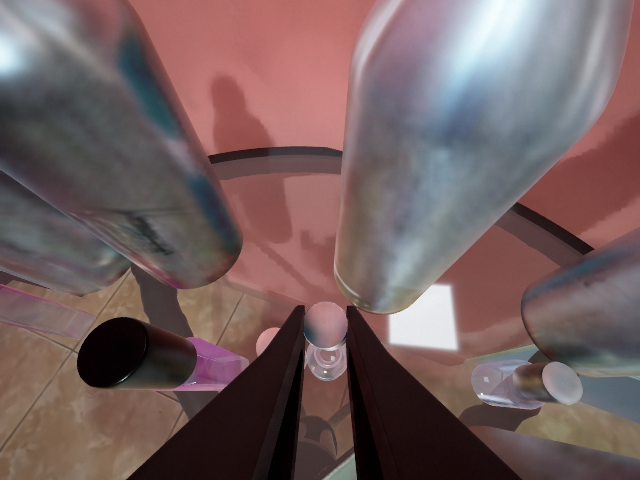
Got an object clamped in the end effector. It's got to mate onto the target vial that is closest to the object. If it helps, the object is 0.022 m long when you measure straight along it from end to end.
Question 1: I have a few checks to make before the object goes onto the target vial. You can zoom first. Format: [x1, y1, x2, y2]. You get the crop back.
[280, 290, 380, 390]
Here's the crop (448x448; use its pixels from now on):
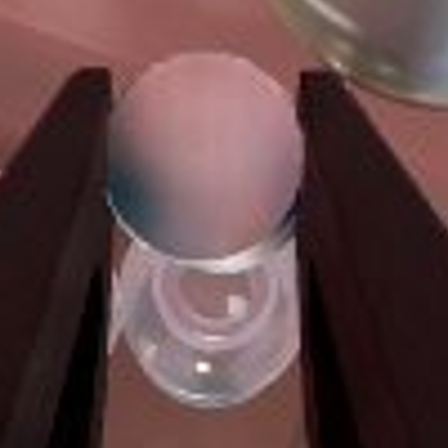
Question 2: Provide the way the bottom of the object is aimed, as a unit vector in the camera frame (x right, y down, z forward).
[0.11, 0.38, 0.92]
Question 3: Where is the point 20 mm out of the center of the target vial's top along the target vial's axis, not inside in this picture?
(218, 254)
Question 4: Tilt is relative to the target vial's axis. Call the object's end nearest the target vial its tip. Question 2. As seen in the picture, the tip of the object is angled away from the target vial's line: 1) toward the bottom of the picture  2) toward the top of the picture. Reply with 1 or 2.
2
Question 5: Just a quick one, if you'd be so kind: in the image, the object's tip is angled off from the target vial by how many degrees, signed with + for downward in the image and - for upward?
-5°
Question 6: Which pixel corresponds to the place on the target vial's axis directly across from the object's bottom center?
(219, 251)
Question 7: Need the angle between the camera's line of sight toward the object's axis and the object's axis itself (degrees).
7
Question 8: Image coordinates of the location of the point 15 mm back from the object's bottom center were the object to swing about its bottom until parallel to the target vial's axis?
(225, 148)
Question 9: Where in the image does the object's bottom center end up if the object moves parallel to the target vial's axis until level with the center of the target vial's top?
(218, 216)
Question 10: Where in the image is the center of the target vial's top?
(215, 277)
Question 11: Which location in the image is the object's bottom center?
(222, 180)
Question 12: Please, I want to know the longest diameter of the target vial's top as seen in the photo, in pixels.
122
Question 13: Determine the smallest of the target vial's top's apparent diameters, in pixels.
112
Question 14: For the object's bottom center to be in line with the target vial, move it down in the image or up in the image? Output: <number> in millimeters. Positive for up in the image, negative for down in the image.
-6.4
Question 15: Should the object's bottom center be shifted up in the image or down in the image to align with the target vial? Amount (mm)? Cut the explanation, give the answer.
6.4 mm down
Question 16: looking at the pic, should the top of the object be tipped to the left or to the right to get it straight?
right
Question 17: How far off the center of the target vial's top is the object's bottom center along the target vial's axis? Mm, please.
Hard to tell when looking along the axis: probably 8 to 24 mm. A side view would settle it.
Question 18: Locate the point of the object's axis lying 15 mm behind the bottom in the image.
(208, 163)
